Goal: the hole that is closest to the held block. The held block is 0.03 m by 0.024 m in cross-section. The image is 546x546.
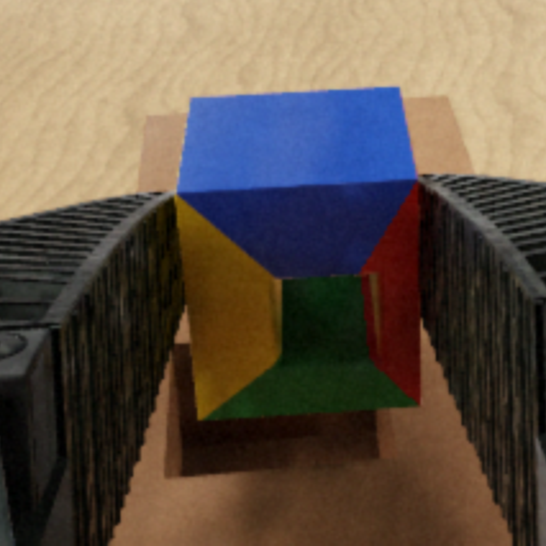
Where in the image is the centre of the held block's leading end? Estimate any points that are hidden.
[308, 352]
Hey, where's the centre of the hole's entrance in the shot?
[277, 397]
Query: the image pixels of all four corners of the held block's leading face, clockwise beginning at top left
[209, 304], [404, 292], [422, 408], [198, 422]
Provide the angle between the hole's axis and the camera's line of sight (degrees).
46
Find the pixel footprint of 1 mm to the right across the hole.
6.8
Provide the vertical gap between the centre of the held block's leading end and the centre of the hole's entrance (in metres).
0.0087
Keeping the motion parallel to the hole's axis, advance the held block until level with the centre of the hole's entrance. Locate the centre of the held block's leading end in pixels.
[310, 399]
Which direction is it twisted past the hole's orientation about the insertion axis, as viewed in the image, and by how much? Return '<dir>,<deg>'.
clockwise,3
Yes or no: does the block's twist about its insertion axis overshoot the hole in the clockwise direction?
Yes
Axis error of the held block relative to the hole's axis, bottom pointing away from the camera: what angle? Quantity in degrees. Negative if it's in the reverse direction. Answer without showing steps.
-1
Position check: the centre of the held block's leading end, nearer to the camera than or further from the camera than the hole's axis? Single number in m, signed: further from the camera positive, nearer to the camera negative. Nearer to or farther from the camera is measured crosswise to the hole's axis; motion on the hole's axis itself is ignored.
-0.0009
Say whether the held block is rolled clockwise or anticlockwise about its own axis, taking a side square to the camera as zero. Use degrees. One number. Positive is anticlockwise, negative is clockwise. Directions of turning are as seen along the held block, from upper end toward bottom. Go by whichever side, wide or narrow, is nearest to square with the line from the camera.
-1
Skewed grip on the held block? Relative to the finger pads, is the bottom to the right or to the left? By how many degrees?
1° right
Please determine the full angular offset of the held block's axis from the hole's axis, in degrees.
2
